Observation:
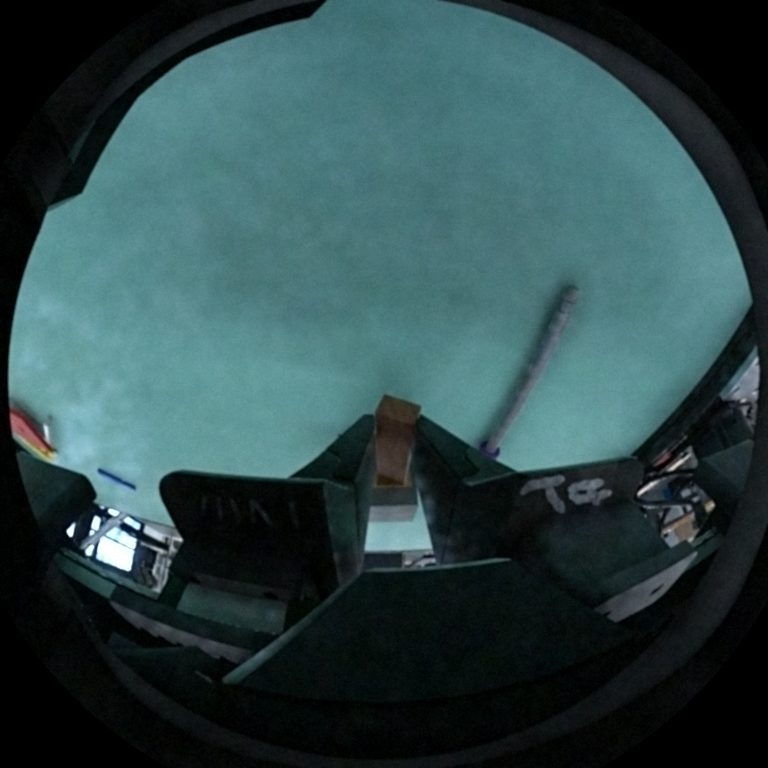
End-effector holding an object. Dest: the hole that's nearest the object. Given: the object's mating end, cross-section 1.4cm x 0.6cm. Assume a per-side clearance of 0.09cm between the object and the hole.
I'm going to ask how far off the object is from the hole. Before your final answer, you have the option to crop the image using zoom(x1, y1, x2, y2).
zoom(340, 400, 440, 500)
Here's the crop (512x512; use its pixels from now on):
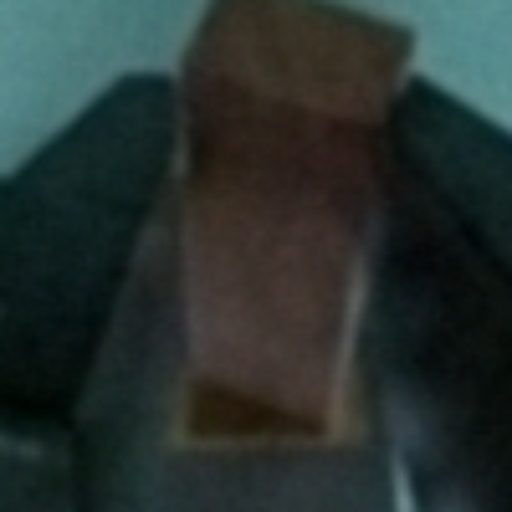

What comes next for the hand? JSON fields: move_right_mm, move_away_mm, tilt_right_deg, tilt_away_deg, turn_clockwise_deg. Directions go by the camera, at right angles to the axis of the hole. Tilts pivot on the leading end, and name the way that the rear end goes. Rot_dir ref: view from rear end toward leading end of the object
{"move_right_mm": 0.0, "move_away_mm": 0.4, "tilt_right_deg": 0, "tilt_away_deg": 0, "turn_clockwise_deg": -23}

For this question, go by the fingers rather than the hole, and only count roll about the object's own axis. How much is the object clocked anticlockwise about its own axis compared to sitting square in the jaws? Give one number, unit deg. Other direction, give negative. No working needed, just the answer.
-23
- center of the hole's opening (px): x=263, y=401
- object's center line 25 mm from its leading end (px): x=278, y=258
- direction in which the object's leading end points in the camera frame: [-0.02, 0.67, 0.74]
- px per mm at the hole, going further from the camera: 9.2
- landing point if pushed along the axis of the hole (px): x=263, y=405
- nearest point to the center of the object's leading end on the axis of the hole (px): x=265, y=383
